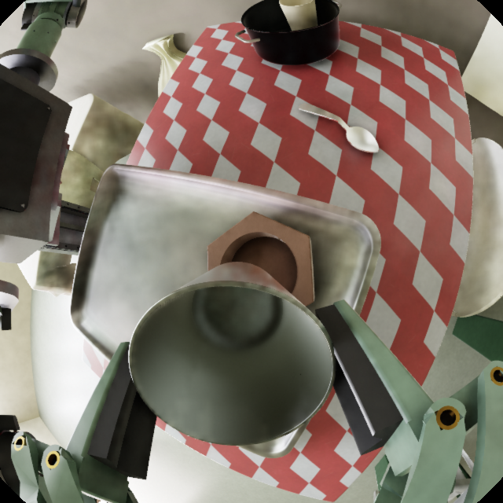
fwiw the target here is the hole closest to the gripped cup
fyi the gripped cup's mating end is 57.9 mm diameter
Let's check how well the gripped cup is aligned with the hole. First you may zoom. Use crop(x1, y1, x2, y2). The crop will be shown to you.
crop(120, 170, 410, 460)
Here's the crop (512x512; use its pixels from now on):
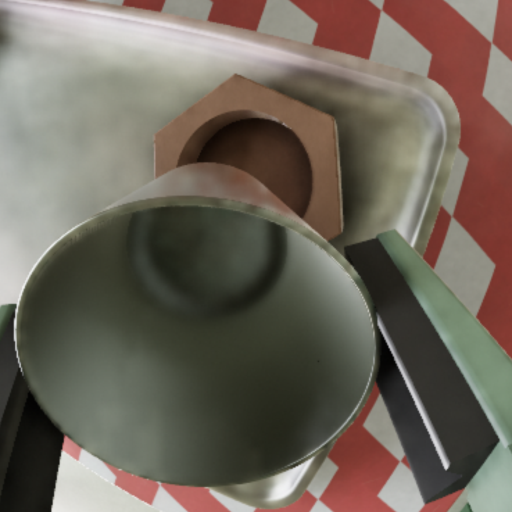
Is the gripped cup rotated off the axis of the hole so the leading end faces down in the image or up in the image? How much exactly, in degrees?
Up, 15 deg
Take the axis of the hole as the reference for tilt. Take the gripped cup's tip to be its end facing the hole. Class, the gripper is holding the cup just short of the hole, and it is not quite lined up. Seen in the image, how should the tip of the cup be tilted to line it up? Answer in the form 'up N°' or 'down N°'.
down 15°
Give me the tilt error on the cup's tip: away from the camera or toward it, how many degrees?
Away from the camera, 16°
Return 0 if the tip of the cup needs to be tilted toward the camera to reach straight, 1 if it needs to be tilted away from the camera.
0
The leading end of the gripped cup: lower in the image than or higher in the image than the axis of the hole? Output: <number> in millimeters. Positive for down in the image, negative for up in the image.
+20.0
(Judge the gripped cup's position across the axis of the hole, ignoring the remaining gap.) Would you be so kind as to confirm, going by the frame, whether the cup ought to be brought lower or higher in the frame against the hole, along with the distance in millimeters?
Higher, 20.0 mm
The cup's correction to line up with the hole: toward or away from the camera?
Toward
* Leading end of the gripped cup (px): (207,239)
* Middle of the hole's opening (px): (240,181)
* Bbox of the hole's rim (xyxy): [175, 110, 312, 252]
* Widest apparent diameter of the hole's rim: 143 px
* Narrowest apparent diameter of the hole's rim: 137 px
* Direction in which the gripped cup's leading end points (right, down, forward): [-0.02, -0.12, 0.99]
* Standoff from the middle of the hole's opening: 32.1 mm
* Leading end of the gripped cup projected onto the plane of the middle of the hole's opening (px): (234,230)
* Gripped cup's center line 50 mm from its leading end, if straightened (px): (131,263)
